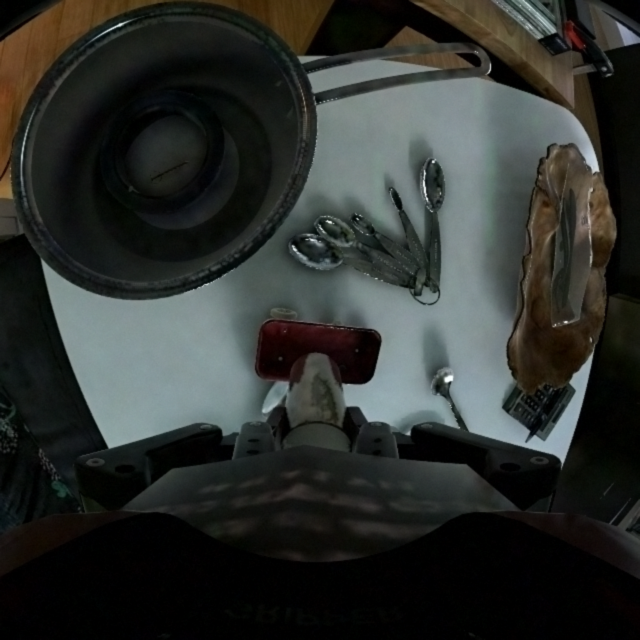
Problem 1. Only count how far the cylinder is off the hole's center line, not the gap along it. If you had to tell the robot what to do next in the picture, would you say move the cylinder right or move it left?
I'd say move it right.

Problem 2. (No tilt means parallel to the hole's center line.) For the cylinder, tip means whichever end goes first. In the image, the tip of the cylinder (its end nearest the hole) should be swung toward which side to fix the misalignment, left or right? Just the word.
left
